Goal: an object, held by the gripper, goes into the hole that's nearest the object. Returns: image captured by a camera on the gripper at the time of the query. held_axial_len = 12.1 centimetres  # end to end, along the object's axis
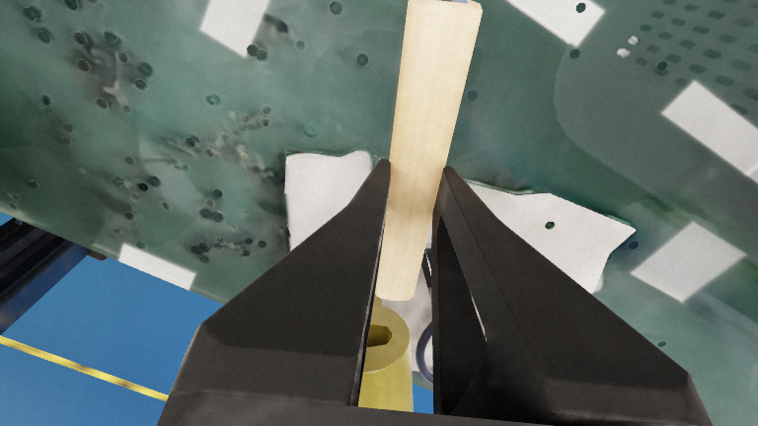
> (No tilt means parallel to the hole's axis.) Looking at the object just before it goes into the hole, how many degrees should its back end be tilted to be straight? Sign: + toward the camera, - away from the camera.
-12.8°

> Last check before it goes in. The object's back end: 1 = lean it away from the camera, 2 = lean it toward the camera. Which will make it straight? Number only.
1

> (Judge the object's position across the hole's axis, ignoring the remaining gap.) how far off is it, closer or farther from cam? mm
closer, 3.1 mm

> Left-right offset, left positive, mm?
-11.9 mm

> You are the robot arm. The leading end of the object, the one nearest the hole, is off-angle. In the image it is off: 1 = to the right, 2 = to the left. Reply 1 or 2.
2

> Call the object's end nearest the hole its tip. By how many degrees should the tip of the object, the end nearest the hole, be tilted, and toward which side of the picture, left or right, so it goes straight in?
7.6° to the right

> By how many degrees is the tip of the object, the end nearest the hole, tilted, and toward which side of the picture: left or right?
7.6° to the left
